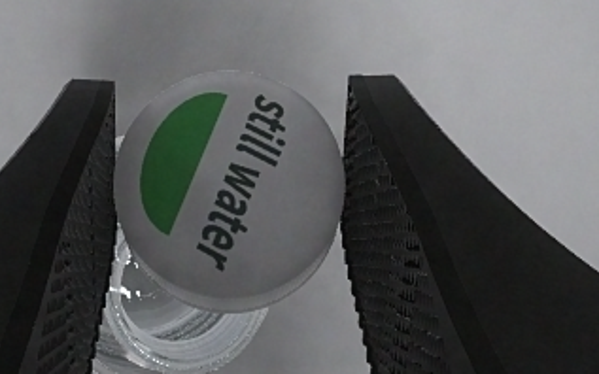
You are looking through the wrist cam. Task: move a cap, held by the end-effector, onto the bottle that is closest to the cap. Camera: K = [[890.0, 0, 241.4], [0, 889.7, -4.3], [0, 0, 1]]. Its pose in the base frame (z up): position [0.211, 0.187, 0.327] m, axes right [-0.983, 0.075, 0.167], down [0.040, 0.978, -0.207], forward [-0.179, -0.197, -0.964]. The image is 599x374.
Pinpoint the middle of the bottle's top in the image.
(188, 288)
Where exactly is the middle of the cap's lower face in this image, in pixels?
(229, 199)
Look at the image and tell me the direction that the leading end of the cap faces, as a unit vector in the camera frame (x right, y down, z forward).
[0.00, 0.47, 0.88]
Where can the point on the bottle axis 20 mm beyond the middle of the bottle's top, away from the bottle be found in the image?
(204, 304)
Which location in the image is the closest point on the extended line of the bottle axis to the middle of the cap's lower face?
(204, 303)
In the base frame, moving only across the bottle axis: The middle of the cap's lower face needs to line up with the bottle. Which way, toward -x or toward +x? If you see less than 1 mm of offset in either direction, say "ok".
+x
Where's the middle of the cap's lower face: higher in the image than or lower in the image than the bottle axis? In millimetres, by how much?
14 mm higher
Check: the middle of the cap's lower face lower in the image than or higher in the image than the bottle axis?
higher
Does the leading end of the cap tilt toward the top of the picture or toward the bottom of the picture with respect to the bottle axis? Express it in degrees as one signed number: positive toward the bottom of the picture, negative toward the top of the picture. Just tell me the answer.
16
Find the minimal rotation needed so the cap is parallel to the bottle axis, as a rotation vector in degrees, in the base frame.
[-17, -8, 0]
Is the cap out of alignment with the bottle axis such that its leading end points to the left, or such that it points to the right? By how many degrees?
9 degrees right
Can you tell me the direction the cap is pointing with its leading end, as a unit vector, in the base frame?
[-0.14, 0.28, -0.95]
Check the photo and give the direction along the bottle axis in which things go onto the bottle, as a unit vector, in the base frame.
[0.00, 0.00, -1.00]
